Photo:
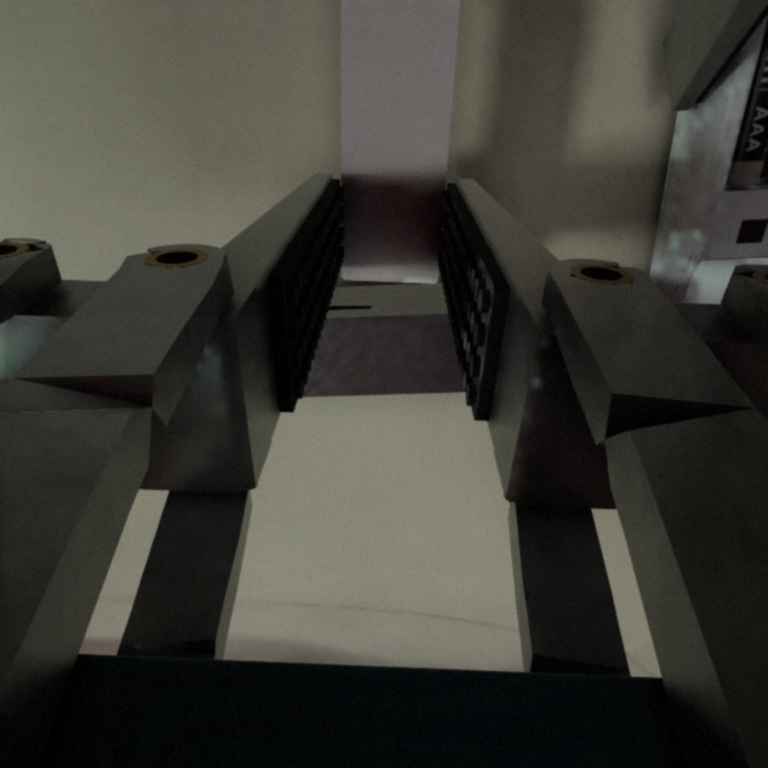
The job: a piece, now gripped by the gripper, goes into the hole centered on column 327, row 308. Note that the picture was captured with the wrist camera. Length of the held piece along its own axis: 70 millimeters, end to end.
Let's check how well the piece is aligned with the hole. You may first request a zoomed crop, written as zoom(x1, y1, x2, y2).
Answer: zoom(140, 0, 600, 460)
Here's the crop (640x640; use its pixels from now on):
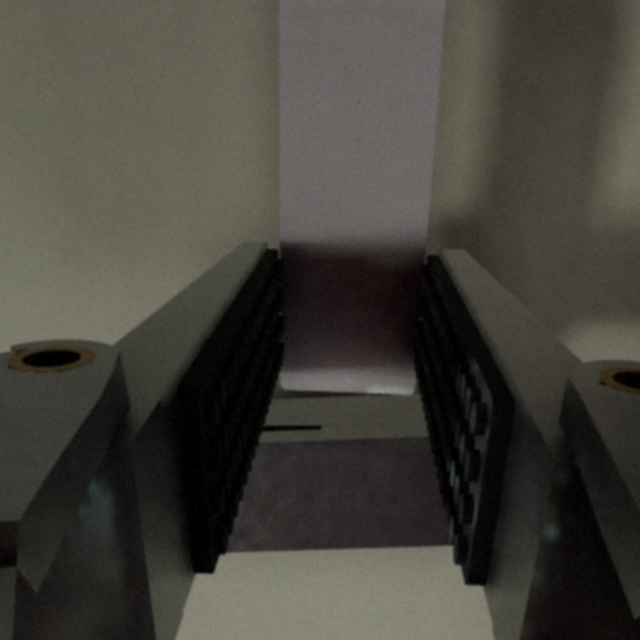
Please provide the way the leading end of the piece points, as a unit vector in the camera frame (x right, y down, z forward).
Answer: [-0.03, 0.91, 0.41]
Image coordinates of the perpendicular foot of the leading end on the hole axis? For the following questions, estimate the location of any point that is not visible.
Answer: [255, 382]
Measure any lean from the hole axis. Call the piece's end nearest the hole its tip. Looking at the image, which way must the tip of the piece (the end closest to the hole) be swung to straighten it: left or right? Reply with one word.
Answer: right
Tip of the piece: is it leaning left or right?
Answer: Left.
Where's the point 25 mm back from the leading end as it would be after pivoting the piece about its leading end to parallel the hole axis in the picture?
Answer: [341, 250]
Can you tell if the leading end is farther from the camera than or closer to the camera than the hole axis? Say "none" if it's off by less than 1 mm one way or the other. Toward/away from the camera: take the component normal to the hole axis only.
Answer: closer
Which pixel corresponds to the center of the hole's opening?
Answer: [260, 428]
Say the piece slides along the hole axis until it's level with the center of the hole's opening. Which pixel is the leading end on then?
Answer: [349, 440]
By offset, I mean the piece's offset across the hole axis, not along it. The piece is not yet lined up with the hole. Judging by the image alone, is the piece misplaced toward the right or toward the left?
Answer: Toward the right
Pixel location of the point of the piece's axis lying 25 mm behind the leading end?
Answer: [352, 250]
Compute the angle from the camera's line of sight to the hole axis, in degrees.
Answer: 74
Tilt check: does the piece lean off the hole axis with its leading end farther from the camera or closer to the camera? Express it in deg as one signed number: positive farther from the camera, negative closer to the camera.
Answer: 0
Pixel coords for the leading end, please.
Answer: [347, 391]
